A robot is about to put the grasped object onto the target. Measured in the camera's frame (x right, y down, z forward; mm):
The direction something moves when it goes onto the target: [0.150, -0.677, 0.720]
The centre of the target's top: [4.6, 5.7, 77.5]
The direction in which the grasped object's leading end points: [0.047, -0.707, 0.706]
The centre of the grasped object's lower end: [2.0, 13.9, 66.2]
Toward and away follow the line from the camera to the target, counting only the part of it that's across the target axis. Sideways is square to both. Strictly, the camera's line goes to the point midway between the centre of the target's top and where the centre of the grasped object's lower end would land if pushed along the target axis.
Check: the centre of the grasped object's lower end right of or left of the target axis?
Left
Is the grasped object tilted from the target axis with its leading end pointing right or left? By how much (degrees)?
6.0° left
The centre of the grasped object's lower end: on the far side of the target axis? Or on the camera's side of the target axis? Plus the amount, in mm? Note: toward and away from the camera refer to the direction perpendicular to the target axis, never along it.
1.7 mm to the camera's side
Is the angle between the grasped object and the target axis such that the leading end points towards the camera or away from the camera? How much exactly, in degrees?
1.5° towards
